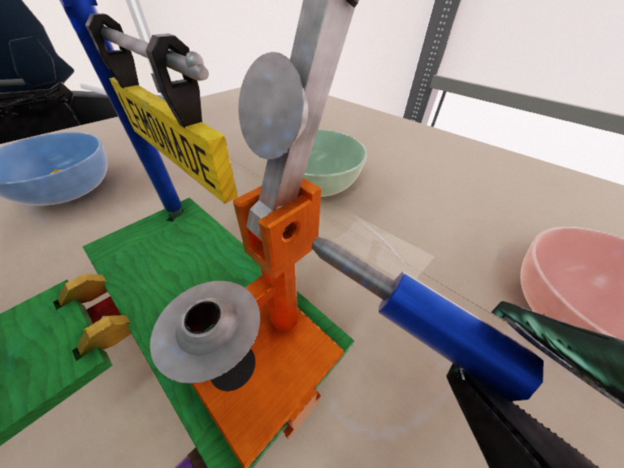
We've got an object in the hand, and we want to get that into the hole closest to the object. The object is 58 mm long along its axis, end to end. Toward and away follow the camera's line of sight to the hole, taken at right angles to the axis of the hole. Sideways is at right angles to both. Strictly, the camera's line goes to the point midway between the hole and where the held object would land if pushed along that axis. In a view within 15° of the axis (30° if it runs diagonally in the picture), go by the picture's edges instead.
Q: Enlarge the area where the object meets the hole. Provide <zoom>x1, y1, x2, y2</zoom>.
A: <zoom>240, 170, 440, 370</zoom>
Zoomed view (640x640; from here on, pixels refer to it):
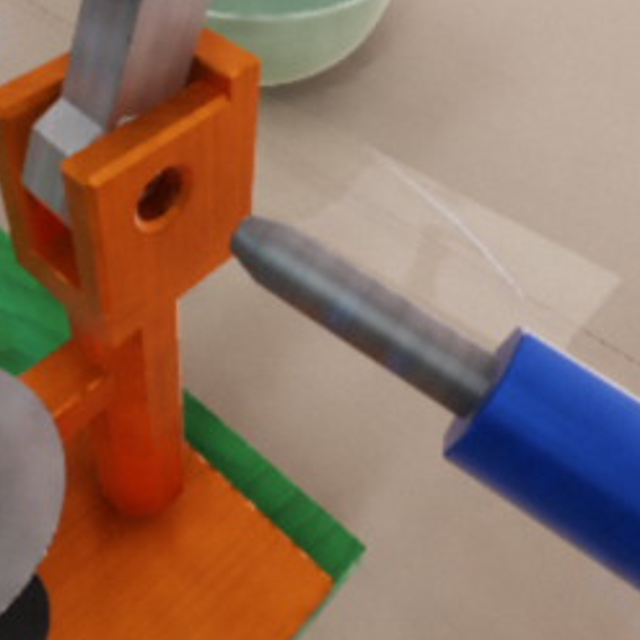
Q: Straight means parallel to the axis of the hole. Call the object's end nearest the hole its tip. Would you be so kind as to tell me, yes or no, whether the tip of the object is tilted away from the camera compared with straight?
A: No
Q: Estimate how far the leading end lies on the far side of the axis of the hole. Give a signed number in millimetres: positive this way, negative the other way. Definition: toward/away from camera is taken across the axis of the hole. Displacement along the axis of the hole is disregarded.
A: -5.9
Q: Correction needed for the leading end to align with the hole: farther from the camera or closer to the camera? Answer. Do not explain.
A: farther
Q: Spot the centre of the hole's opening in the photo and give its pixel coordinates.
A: (164, 197)
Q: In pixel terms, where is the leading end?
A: (238, 230)
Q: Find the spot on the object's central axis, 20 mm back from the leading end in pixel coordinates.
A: (434, 358)
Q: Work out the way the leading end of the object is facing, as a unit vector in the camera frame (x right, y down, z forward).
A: [-0.82, -0.52, 0.23]
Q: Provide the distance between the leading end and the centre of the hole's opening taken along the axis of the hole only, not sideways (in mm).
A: 11.9
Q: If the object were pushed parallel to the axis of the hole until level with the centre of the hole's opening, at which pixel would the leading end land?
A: (148, 165)
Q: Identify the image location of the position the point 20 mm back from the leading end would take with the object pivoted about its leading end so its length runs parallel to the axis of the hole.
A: (425, 366)
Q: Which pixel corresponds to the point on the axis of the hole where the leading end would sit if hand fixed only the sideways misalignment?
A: (249, 261)
